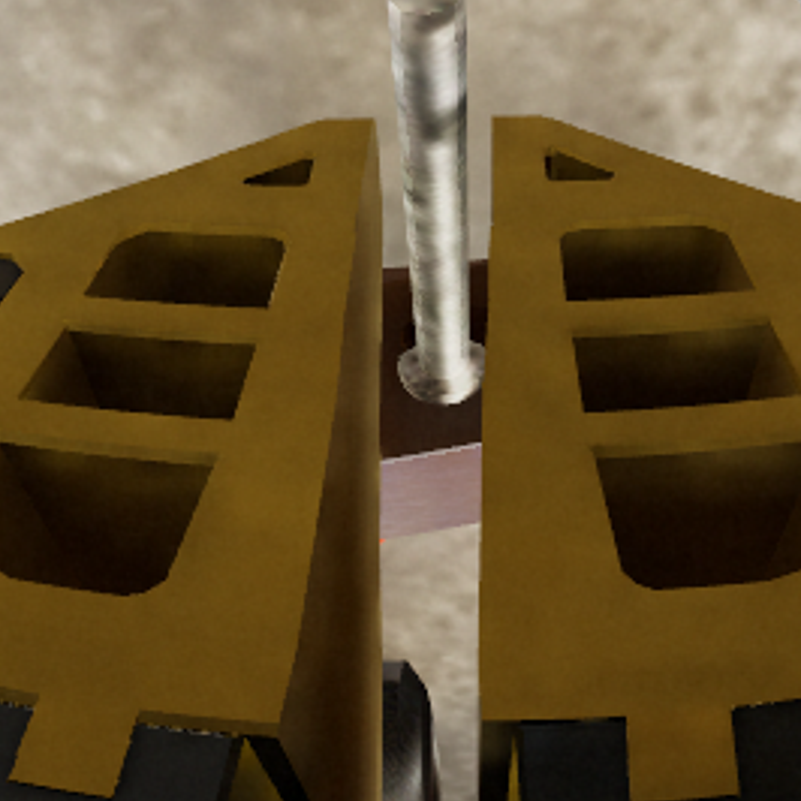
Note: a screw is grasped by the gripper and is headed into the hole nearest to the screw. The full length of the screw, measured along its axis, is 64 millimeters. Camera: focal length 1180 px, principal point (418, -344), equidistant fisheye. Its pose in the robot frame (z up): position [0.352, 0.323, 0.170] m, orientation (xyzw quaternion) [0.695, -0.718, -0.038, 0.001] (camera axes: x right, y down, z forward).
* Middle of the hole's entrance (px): (459, 343)
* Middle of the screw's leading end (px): (445, 376)
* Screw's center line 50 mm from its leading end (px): (433, 117)
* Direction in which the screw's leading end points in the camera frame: [0.04, 0.85, 0.52]
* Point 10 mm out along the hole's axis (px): (456, 308)
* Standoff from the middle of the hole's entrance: 3.3 mm
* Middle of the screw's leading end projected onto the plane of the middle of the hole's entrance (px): (446, 386)
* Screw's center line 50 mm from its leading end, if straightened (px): (420, 133)

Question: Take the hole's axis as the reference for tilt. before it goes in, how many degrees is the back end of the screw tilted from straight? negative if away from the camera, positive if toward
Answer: -2°

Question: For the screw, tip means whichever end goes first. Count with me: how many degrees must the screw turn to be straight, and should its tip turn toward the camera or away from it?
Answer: 2 degrees, away from the camera.

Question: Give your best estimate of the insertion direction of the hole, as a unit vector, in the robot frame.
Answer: [-0.87, 0.00, -0.50]

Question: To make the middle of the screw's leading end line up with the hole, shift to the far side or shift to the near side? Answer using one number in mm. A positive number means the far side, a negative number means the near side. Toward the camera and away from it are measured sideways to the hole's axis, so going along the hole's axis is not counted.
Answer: +5.3

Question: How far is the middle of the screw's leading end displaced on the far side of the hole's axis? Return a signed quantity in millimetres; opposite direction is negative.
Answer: -5.3

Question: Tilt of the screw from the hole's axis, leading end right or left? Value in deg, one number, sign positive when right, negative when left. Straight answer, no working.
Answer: -1

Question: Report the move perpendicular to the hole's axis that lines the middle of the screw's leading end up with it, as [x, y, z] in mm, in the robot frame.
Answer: [2.7, -1.3, -4.7]

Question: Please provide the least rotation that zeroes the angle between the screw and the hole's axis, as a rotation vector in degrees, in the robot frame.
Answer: [-1, -2, 1]
